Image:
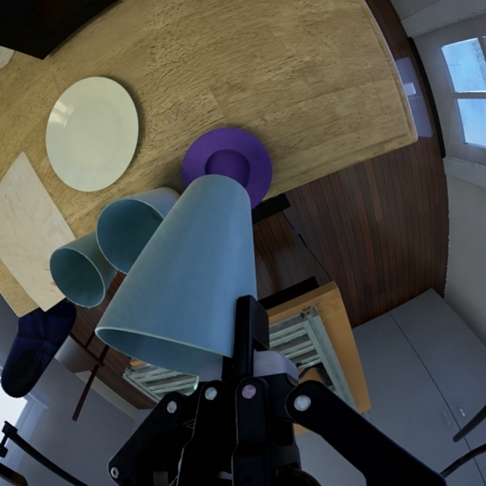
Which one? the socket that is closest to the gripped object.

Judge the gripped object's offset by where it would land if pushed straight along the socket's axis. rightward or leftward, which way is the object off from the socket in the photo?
leftward
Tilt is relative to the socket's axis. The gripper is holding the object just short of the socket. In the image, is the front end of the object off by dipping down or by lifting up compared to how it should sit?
up
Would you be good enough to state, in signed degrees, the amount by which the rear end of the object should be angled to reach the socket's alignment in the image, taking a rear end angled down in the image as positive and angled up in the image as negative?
-24°
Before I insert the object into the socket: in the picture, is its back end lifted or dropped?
Dropped
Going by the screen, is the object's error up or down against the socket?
The error is down on the screen.
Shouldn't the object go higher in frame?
Yes
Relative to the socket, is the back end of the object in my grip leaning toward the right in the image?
No
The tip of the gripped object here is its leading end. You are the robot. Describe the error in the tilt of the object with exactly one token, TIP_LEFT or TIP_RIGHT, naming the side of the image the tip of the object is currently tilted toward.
TIP_RIGHT
